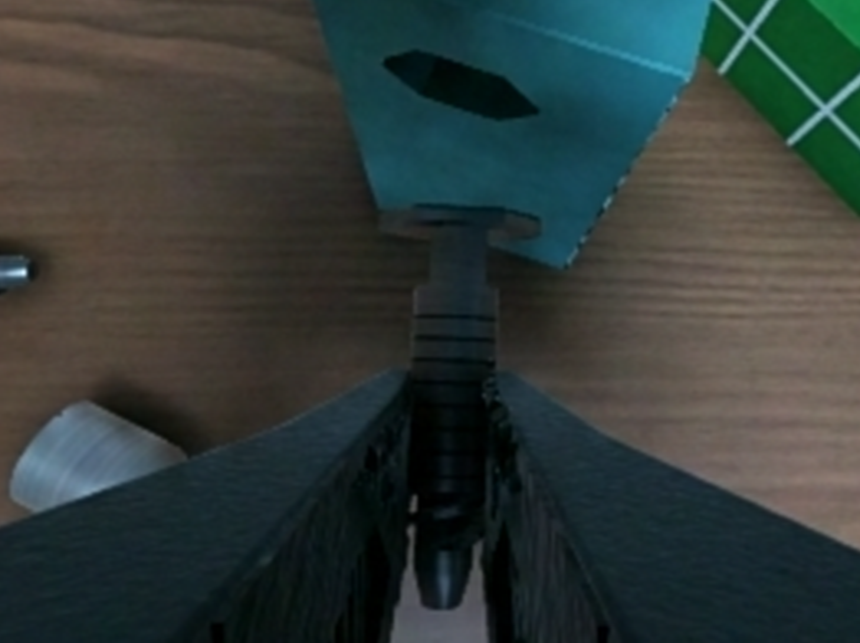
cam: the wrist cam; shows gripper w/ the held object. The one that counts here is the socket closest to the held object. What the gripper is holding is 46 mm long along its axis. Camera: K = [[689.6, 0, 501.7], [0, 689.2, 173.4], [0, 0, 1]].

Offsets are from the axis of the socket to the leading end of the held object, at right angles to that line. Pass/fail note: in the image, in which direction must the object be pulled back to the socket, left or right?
Left
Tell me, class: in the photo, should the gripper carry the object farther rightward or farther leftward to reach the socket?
It should carry it farther leftward.
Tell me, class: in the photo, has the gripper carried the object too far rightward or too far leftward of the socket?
It has carried it too far rightward.
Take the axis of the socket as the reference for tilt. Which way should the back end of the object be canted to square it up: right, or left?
It should be canted left.
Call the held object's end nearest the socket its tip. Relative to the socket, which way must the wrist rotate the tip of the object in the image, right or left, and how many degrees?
Right, 16.8 degrees
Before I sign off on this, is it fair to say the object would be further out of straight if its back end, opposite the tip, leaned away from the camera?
Yes
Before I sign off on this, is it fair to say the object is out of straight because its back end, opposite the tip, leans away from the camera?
Yes
